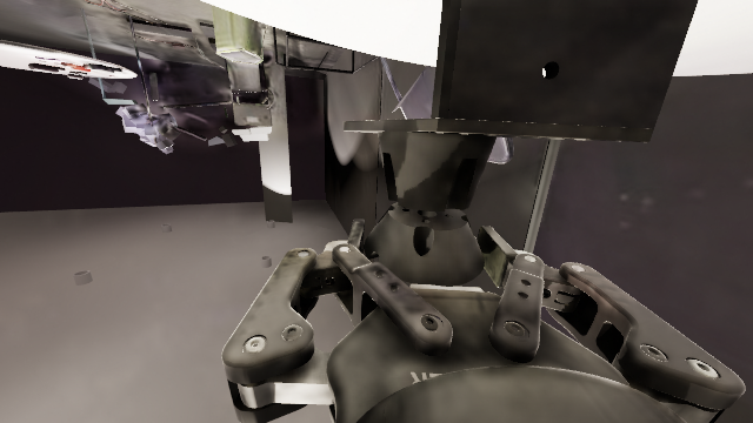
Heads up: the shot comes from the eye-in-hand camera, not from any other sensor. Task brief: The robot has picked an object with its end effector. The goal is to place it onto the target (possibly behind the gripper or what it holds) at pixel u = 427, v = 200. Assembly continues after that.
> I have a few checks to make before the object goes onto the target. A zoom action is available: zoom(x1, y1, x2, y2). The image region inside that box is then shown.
zoom(350, 130, 530, 310)
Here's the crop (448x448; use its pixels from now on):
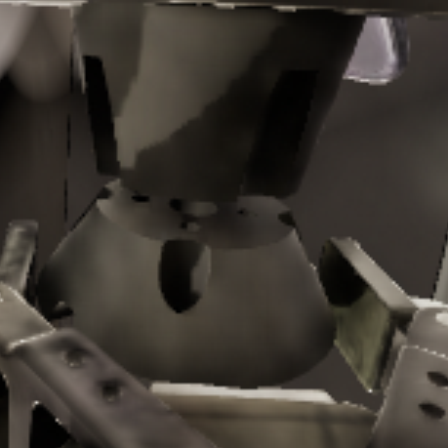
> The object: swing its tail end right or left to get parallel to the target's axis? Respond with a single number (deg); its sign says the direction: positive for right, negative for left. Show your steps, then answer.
Leading end at [193, 205]
20 mm back along its center line: [183, 278]
If it were straight, that would be at [184, 281]
The difference has a component of 2.2 px left
At about 4.05 px/mm, that's 2.2 / 4.05 = 0.5 mm
Its tail end leans asin(0.5 / 20) = 1° that way, so its leading end points right
So: 1
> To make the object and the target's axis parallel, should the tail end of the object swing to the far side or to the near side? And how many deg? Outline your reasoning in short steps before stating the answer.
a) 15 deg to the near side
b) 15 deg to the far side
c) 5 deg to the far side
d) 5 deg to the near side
Leading end at [193, 205]
20 mm back along its center line: [183, 278]
If it were straight, that would be at [184, 281]
The difference has a component of 3.0 px to the far side
At about 1.56 px/mm, that's 3.0 / 1.56 = 1.9 mm
Its tail end leans asin(1.9 / 20) = 5° that way, so its leading end points to the near side
So: d
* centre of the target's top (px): [194, 174]
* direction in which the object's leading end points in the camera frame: [0.05, -0.92, -0.38]
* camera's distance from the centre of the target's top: 14.8 cm
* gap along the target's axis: 7.7 mm
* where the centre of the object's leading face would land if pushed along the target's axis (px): [196, 174]
